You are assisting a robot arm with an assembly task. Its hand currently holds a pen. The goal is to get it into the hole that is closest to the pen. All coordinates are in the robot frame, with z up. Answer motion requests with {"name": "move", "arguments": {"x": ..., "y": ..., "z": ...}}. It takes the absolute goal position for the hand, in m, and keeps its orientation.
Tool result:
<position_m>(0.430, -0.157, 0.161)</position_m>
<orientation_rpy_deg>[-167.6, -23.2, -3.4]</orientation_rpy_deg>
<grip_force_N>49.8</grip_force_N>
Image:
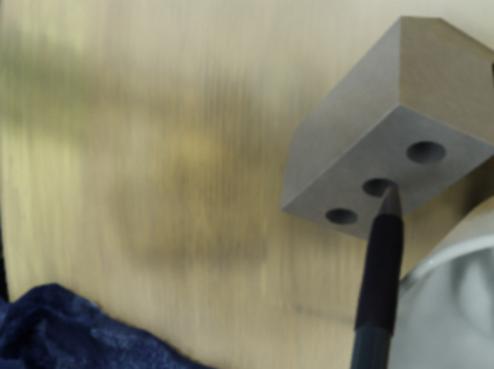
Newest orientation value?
[-167.6, -23.2, -3.4]

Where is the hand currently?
(0.430, -0.157, 0.161)
